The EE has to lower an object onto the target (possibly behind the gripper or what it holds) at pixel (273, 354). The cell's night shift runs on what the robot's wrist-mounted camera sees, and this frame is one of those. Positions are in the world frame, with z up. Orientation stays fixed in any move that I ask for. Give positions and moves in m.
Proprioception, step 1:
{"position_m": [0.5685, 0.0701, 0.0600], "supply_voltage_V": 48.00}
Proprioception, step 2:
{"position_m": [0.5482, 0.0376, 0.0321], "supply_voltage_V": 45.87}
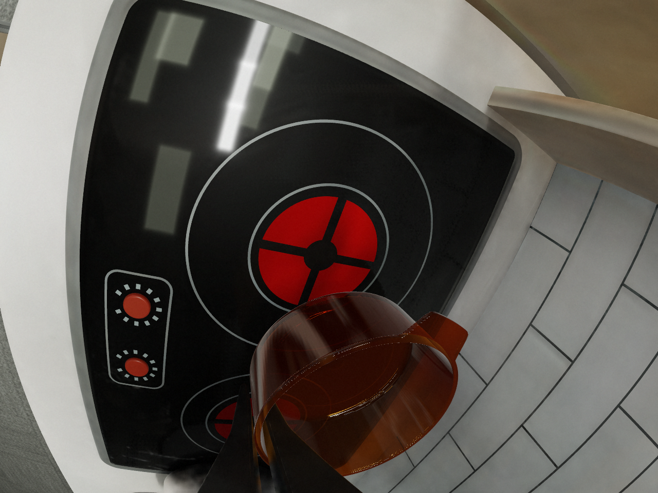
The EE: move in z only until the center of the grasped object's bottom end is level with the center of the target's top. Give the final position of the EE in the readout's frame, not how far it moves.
[0.5482, 0.0376, 0.0196]
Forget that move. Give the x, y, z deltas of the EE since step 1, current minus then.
[-0.0203, -0.0325, -0.0279]
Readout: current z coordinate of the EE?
0.0321
